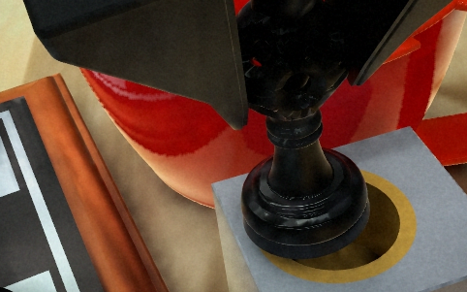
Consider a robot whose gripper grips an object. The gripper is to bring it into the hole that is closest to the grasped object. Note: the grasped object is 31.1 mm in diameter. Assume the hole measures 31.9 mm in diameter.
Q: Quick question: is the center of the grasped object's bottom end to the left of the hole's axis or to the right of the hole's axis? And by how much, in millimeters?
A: Left, 7 mm

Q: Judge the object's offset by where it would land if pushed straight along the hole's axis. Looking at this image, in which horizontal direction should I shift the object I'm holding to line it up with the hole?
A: To the right.

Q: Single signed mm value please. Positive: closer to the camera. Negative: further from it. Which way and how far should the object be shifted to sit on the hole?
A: 1

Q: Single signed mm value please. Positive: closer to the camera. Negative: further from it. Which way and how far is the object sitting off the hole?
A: -1

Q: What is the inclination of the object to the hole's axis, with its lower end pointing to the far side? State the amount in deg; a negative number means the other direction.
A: 0

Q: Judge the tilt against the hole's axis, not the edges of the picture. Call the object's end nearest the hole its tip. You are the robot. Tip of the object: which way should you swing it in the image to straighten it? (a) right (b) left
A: b

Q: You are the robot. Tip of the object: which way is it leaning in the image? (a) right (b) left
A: a

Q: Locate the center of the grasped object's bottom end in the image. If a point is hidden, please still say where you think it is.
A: [305, 212]

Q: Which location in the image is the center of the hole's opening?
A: [333, 220]

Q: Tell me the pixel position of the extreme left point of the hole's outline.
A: [268, 222]

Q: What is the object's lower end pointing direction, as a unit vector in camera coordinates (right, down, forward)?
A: [0.16, 0.72, 0.68]

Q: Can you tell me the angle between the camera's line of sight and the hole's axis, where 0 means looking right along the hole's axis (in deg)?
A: 44 deg

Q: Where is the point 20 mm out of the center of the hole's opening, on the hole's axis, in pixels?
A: [332, 158]

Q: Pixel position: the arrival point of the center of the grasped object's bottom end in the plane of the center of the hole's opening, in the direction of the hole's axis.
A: [306, 218]

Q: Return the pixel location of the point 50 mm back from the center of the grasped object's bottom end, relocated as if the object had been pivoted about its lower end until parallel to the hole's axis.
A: [296, 34]

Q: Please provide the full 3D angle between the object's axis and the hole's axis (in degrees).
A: 4 deg
